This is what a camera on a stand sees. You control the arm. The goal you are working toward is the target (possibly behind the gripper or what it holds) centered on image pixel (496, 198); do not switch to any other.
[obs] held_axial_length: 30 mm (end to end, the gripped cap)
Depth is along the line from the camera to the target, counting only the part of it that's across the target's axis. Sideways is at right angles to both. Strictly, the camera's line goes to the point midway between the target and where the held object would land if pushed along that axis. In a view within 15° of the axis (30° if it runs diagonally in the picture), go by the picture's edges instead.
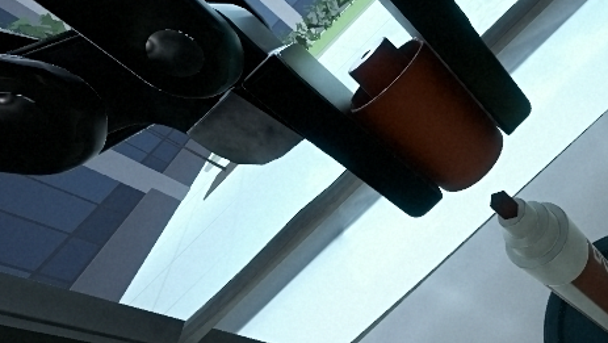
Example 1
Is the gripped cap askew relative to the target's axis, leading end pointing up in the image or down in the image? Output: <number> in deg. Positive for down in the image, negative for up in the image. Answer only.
1

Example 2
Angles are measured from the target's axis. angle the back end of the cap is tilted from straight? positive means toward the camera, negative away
-3°

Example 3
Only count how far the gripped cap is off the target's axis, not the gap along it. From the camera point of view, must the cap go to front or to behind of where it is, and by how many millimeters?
To front, 7 mm

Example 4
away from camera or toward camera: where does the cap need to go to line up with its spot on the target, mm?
toward camera, 7 mm

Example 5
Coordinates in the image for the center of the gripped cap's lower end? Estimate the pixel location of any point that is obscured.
(470, 158)

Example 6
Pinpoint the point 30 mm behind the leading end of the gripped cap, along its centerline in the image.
(366, 55)

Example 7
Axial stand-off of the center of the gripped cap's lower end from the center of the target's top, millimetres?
7 mm

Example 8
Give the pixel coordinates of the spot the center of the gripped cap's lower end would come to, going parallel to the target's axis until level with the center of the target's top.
(488, 175)
